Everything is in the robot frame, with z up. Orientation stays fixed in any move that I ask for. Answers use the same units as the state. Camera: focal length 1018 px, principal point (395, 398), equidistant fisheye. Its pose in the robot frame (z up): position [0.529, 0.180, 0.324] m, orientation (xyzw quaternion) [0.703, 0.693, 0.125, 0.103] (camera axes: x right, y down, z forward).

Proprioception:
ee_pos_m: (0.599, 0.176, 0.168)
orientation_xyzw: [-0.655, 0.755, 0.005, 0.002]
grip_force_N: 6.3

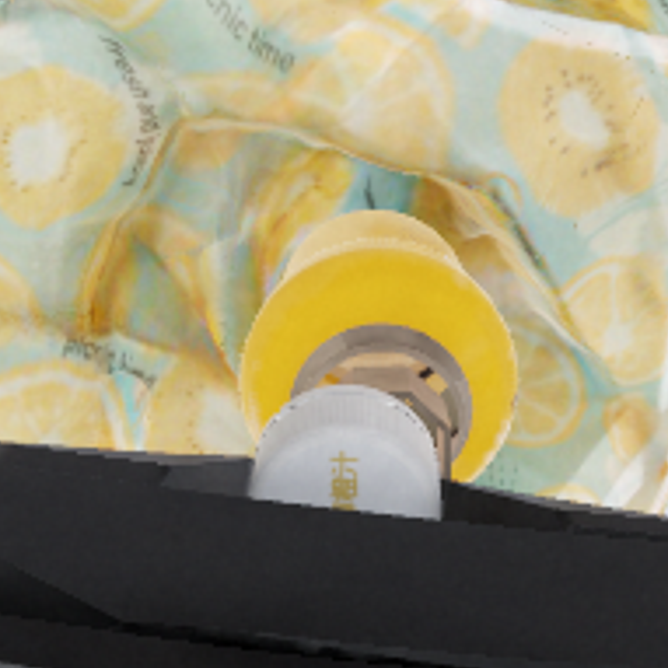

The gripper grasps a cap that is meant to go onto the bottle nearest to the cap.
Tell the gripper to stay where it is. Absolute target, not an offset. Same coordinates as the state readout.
(0.599, 0.176, 0.168)
